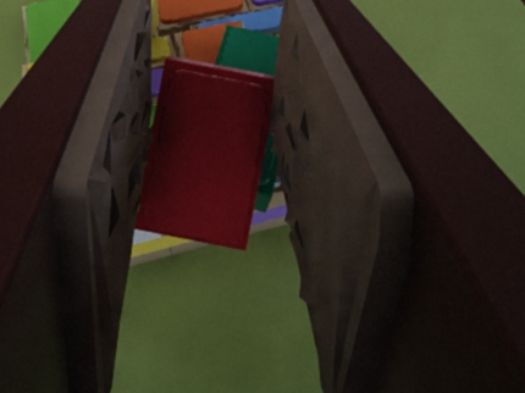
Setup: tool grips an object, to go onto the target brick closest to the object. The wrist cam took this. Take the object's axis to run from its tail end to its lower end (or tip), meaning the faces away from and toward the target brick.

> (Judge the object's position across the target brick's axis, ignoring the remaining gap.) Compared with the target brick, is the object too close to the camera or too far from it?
Too close
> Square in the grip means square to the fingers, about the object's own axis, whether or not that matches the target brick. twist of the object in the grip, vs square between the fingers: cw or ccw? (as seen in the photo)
cw
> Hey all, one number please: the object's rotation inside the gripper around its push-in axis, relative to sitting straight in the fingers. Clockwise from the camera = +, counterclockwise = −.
9°
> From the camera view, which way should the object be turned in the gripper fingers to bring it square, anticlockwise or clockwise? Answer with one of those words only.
anticlockwise
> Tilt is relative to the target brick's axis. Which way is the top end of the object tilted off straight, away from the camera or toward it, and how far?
Toward the camera, 34 degrees
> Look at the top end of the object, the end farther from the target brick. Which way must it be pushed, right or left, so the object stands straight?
Left
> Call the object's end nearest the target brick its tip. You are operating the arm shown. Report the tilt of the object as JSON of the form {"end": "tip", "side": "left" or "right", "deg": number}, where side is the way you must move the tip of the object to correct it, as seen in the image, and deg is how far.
{"end": "tip", "side": "right", "deg": 4}
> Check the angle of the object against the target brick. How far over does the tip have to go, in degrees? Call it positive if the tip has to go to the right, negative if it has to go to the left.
+4°
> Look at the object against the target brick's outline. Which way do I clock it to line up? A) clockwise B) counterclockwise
A
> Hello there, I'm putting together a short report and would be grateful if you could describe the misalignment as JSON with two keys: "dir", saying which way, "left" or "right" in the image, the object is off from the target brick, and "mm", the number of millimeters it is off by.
{"dir": "left", "mm": 6.2}
